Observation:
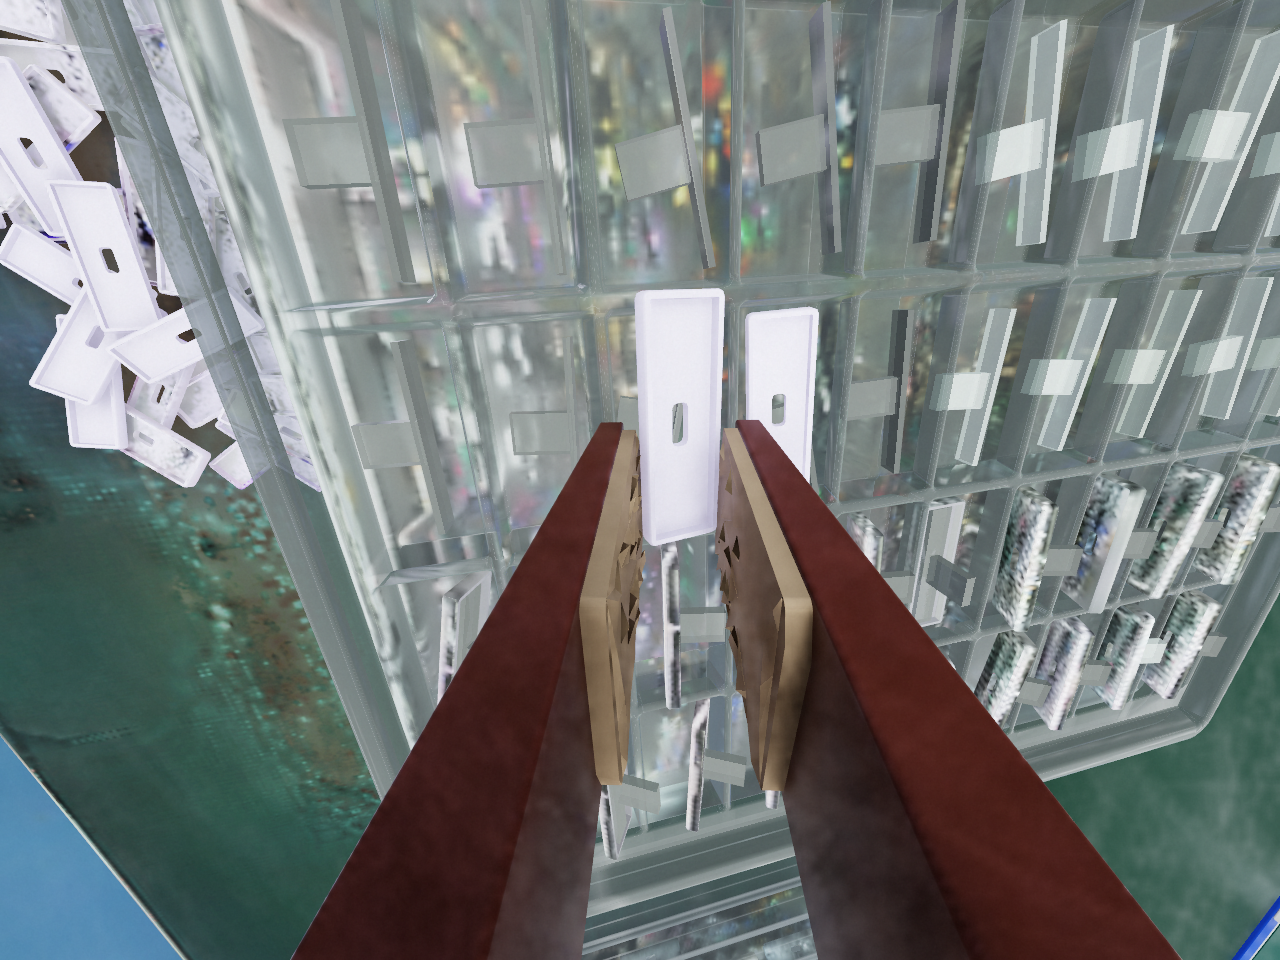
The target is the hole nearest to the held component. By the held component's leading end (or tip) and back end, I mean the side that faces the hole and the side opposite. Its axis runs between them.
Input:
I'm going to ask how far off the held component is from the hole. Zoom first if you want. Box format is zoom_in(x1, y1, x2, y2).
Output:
zoom_in(350, 140, 850, 640)
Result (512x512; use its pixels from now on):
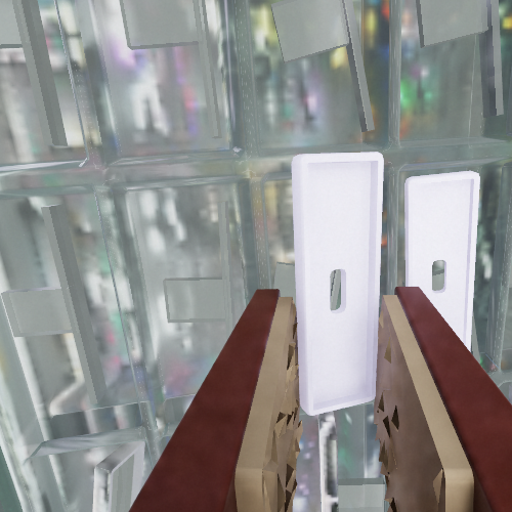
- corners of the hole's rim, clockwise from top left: (260, 173), (389, 164), (386, 391), (279, 407)
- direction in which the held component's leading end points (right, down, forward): [-0.39, -0.32, 0.86]

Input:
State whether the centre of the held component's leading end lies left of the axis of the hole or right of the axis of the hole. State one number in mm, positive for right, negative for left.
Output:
-3.5

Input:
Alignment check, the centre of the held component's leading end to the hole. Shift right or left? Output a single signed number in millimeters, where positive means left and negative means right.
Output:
-3.5

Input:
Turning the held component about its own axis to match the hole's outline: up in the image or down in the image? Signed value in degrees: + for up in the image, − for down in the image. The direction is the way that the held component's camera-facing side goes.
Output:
-1

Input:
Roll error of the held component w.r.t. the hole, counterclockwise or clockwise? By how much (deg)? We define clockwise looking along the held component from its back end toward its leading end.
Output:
1 degree clockwise

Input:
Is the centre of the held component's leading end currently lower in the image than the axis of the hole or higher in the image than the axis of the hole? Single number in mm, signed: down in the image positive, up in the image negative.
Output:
-4.3

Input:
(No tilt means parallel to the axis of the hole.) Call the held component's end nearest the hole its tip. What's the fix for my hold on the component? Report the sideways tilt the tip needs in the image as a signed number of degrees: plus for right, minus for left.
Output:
11°
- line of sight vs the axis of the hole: 21 degrees
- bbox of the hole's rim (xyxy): [260, 164, 389, 407]
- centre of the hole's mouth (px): (330, 294)
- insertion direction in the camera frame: [-0.21, -0.35, 0.92]
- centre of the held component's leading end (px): (332, 289)
